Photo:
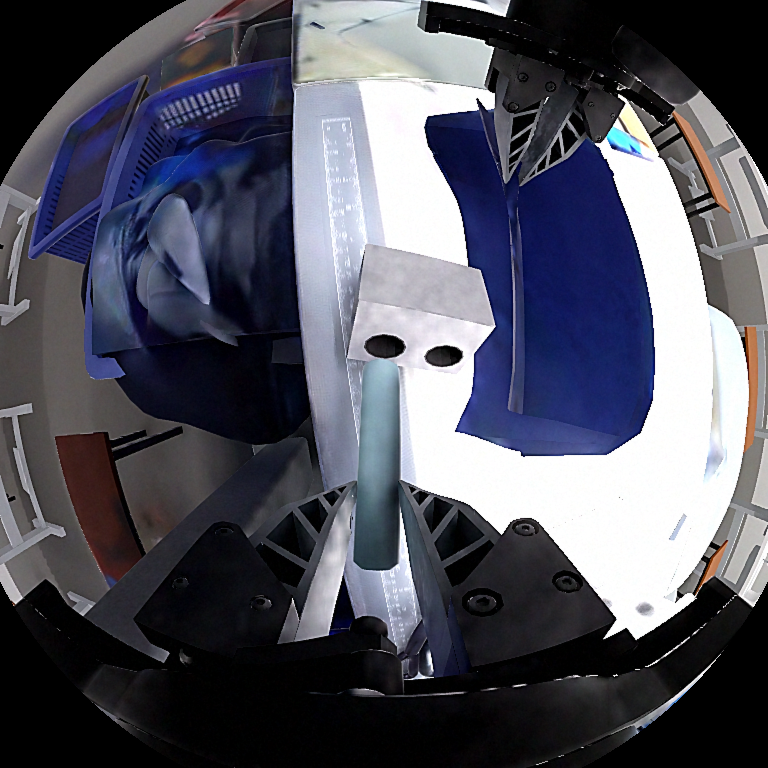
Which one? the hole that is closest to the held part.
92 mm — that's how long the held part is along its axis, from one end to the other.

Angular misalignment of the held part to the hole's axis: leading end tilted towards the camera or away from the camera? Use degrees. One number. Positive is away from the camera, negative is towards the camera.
0
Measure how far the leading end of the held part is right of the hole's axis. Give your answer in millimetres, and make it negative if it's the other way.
-2
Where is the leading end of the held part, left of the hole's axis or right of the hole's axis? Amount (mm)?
2 mm left
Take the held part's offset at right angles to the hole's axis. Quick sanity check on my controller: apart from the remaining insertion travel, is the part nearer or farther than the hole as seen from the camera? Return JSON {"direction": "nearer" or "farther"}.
{"direction": "nearer"}
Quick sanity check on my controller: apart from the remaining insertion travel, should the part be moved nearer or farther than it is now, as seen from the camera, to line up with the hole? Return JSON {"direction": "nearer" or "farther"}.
{"direction": "farther"}
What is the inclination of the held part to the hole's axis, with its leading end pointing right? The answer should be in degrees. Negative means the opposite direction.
-1
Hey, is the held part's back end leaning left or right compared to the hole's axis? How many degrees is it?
1° right
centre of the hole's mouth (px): (385, 347)
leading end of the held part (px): (381, 365)
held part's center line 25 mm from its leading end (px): (379, 412)
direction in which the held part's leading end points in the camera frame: [0.02, -0.87, 0.50]
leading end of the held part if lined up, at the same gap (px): (384, 367)
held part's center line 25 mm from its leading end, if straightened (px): (379, 412)
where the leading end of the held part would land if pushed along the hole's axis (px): (382, 345)
